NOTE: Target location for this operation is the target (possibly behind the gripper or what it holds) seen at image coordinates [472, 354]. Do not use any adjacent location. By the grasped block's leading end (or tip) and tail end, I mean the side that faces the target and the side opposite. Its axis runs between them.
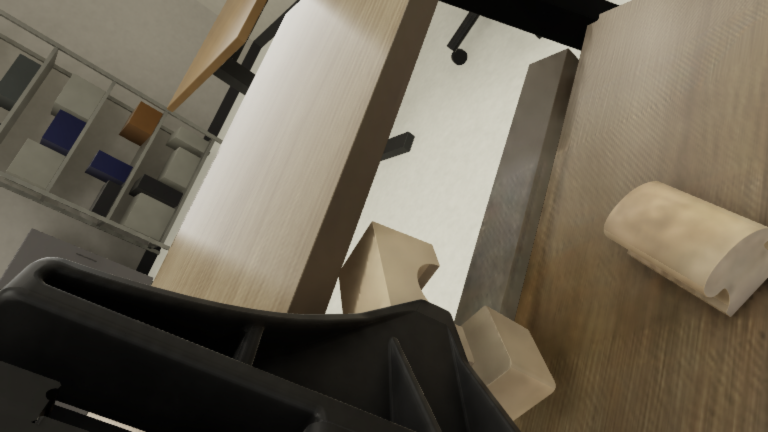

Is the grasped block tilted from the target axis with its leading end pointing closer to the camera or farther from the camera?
closer
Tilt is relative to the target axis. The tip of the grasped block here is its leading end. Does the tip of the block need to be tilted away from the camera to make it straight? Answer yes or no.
yes
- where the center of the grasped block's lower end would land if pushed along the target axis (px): [470, 342]
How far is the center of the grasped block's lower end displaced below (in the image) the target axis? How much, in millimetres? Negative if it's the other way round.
-3.8
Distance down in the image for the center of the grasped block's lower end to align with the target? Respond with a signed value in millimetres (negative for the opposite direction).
3.8
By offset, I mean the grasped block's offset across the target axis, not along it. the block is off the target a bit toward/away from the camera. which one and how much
away, 3.6 mm
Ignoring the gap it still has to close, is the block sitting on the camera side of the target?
No
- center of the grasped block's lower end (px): [429, 322]
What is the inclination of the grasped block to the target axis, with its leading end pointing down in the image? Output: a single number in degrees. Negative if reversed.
-8
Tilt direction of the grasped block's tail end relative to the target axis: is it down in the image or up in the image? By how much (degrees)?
8° down
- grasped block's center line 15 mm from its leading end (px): [396, 311]
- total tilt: 12°
